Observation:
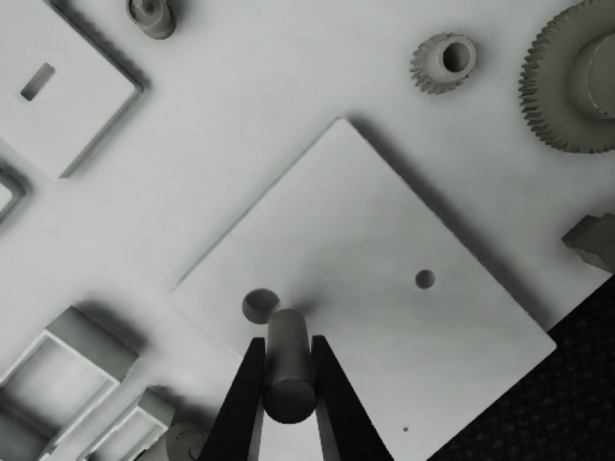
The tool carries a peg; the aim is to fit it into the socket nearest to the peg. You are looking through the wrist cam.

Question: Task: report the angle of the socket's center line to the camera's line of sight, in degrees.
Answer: 25.0

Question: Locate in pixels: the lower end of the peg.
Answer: [287, 326]

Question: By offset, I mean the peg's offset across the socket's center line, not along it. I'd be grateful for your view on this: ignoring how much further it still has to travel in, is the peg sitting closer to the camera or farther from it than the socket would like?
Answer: farther

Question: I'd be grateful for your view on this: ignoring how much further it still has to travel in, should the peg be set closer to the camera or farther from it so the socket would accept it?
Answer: closer

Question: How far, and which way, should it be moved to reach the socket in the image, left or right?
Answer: 10.9 mm left

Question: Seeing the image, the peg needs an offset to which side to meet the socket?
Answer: The left

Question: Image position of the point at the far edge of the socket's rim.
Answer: [261, 324]

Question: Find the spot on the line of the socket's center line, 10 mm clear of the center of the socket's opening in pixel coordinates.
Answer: [260, 317]

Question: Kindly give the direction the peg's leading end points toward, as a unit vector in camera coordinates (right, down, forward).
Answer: [-0.07, -0.21, 0.98]

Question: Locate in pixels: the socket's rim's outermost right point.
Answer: [281, 306]

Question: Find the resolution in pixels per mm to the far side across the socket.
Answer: 2.1

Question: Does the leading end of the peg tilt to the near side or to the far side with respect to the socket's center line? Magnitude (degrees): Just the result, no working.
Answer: 1.8° to the far side

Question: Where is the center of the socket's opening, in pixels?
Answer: [261, 306]

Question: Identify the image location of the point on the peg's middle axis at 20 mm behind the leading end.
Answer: [288, 350]

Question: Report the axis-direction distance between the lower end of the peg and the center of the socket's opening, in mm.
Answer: 8.7

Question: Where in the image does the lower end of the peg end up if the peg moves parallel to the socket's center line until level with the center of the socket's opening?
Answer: [286, 316]
